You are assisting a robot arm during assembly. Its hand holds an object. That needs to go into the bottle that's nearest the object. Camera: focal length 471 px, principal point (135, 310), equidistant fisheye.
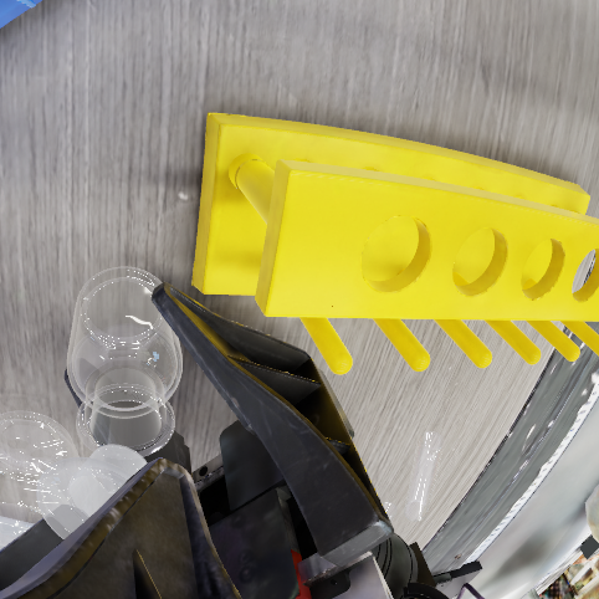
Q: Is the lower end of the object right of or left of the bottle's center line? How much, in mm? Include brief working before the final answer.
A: Leading end at (120, 471), bottle at (125, 428)
Gap along the axis ≈ 12.3 mm
Pushed straight in, it lands at (120, 443)
Its miss has a component of 5.4 px left
Scale that way ≈ 2.97 px/mm
Offset = 5.4 / 2.97 = 1.8 mm
=> 1.8 mm left
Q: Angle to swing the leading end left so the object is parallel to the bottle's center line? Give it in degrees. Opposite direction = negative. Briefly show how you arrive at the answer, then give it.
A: Leading end at (120, 471)
10 mm back along its center line: (109, 490)
If it were straight, that would be at (120, 495)
The difference has a component of 11.0 px left
At about 3.26 px/mm, that's 11.0 / 3.26 = 3.4 mm
Its back end leans asin(3.4 / 10) = 20° that way, so its leading end points right
=> 20
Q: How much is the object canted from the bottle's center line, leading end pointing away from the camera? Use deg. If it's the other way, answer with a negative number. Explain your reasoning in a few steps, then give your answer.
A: Leading end at (120, 471)
10 mm back along its center line: (109, 490)
If it were straight, that would be at (120, 495)
The difference has a component of 3.4 px closer to the camera
At about 1.92 px/mm, that's 3.4 / 1.92 = 1.8 mm
Its back end leans asin(1.8 / 10) = 10° that way, so its leading end points farther from the camera
=> 10
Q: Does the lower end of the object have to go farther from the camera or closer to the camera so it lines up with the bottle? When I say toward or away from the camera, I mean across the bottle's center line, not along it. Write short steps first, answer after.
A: Leading end at (120, 471), bottle at (125, 428)
Gap along the axis ≈ 12.3 mm
Pushed straight in, it lands at (120, 443)
Its miss has a component of 15.4 px farther from the camera
Scale that way ≈ 2.04 px/mm
Offset = 15.4 / 2.04 = 7.5 mm
=> closer
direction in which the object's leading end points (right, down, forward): [0.31, -0.32, 0.89]
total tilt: 22°
